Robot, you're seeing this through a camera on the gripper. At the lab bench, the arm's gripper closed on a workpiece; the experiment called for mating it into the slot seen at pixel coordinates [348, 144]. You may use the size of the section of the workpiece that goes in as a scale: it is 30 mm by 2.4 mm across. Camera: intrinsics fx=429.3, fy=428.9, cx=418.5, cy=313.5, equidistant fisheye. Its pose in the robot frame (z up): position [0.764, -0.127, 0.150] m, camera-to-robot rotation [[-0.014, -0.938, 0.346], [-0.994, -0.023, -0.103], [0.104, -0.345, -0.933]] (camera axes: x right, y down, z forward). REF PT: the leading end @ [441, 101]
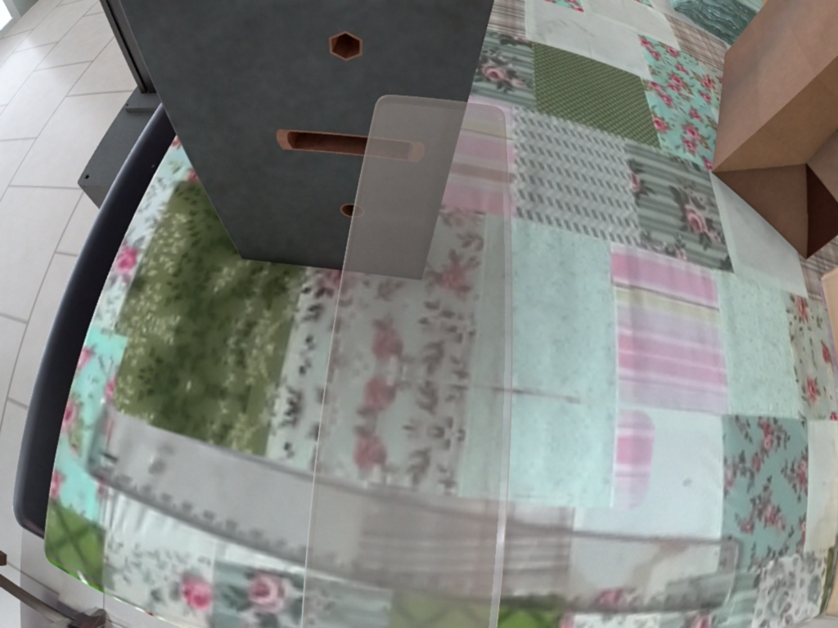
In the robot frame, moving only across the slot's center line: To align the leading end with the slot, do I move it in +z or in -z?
-z

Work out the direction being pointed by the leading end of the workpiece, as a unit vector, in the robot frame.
[1.00, -0.09, 0.01]

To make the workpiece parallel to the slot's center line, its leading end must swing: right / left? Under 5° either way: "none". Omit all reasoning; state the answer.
none

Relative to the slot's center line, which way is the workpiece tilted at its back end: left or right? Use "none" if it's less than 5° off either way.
none

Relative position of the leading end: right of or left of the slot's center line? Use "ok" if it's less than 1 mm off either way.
Right

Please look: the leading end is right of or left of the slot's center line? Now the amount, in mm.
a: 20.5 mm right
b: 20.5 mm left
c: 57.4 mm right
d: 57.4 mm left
a

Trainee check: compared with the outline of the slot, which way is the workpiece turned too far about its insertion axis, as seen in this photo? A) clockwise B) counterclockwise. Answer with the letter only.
B

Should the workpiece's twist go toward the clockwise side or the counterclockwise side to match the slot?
clockwise

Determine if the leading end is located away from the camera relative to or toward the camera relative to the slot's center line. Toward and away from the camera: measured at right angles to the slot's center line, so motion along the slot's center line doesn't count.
Toward

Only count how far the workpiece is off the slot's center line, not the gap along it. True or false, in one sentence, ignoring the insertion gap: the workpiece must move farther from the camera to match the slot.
True, it must move farther from the camera.

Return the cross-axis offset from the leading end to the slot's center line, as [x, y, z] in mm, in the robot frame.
[2.4, 22.1, -19.9]

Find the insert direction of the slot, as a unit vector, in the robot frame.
[0.99, -0.11, 0.00]

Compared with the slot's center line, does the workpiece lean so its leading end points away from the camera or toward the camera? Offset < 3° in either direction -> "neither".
neither
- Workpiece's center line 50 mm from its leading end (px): [426, 299]
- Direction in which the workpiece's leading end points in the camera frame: [0.08, -0.94, 0.34]

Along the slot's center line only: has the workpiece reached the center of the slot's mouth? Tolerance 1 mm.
Yes
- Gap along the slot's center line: 0.4 mm
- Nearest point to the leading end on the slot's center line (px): [348, 145]
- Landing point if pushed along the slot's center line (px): [441, 100]
